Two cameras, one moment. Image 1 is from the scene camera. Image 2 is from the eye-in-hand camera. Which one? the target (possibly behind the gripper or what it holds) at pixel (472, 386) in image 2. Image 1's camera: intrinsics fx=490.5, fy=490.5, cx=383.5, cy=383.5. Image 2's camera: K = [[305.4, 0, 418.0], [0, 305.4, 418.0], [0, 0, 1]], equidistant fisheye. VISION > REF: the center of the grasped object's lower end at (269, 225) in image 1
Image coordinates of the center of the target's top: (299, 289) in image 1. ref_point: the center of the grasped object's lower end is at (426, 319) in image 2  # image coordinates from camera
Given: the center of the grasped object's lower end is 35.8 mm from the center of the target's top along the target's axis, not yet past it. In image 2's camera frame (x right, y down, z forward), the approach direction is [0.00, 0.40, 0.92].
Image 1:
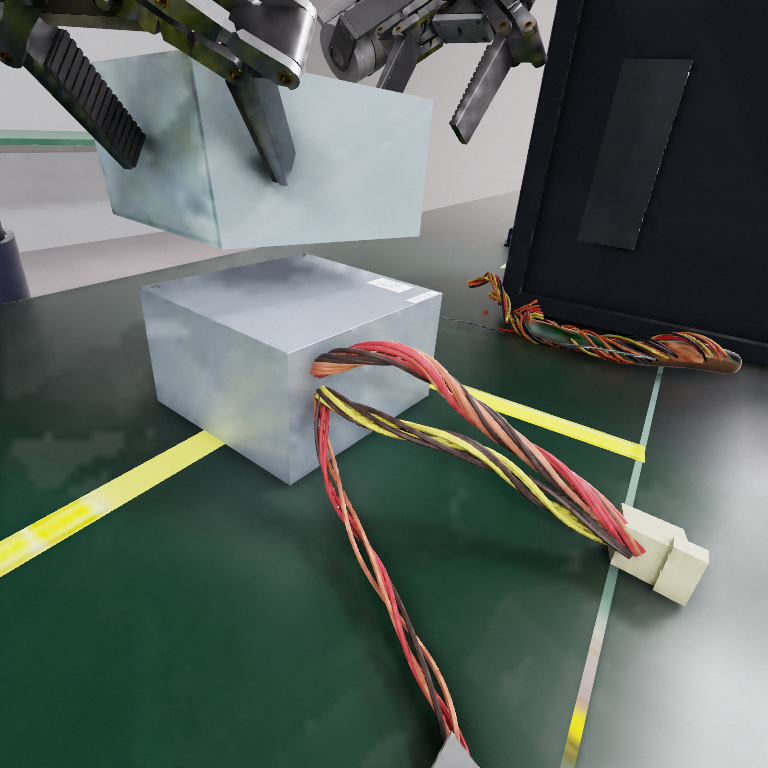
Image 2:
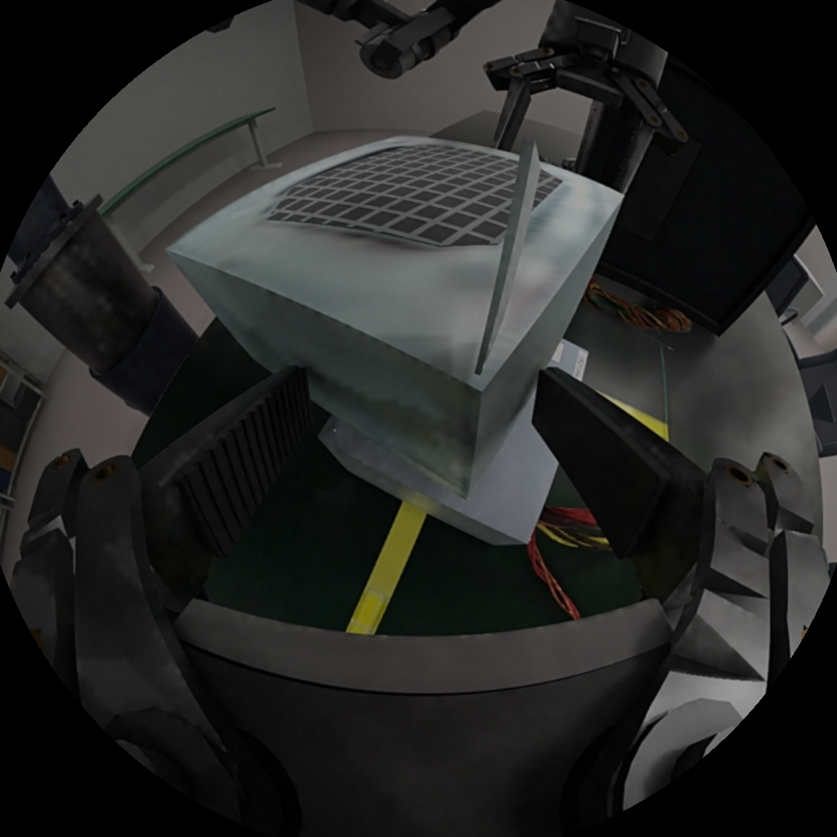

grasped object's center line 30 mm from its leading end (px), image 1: (268, 179)
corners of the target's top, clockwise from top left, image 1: (137, 286), (305, 252), (443, 292), (287, 353)
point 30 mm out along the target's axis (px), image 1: (298, 245)
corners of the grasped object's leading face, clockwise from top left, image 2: (251, 357), (403, 234), (577, 304), (471, 506)
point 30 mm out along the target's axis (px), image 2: (480, 360)
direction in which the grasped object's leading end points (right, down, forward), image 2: [0.01, 0.46, 0.89]
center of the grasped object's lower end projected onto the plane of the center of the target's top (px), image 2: (425, 355)
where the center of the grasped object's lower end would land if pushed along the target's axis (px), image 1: (270, 275)

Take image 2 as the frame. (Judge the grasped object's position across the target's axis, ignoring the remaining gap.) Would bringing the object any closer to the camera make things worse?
No

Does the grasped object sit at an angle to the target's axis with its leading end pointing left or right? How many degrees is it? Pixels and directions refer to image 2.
right, 1 deg

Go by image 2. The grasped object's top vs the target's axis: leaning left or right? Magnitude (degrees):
left, 1 deg

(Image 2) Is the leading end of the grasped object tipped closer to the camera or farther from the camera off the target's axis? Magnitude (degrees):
closer, 4 deg

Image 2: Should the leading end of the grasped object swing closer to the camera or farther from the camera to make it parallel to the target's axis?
farther

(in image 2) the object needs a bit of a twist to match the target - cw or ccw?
ccw

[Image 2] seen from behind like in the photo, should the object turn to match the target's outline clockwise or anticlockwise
anticlockwise
